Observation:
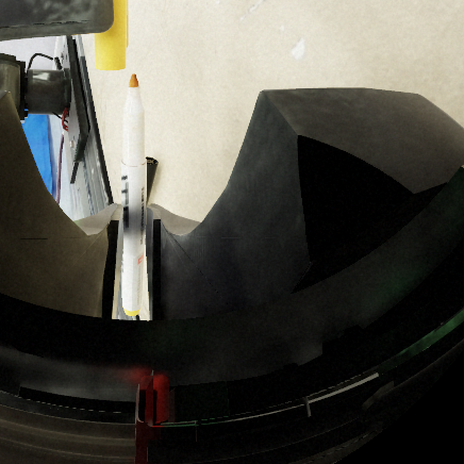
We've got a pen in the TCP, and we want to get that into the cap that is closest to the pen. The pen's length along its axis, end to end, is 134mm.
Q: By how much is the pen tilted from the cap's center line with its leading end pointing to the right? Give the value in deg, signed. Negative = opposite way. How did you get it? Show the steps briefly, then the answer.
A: Leading end at (133, 73)
50 mm back along its center line: (133, 195)
If it were straight, that would be at (133, 194)
The difference has a component of 0.4 px to the right
At about 2.46 px/mm, that's 0.4 / 2.46 = 0.2 mm
Its tail end leans asin(0.2 / 50) = 0° that way
So: 0

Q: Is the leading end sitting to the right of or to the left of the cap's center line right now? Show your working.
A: Leading end at (133, 73), cap at (110, 67)
Gap along the axis ≈ 1.8 mm
Pushed straight in, it lands at (133, 68)
Its miss has a component of 23.1 px to the right
Scale that way ≈ 2.86 px/mm
Offset = 23.1 / 2.86 = 8.1 mm
So: right

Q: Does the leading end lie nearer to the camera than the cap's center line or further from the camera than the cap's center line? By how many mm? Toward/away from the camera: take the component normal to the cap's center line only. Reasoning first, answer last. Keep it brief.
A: Leading end at (133, 73), cap at (110, 67)
Gap along the axis ≈ 1.8 mm
Pushed straight in, it lands at (133, 68)
Its miss has a component of 1.1 px nearer to the camera
Scale that way ≈ 0.54 px/mm
Offset = 1.1 / 0.54 = 2.0 mm
So: 2.0 mm nearer

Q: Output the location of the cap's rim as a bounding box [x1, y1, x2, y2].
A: [97, 65, 123, 70]

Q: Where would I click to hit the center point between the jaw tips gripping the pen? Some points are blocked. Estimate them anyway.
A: (135, 200)

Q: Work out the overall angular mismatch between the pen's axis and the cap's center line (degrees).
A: 1
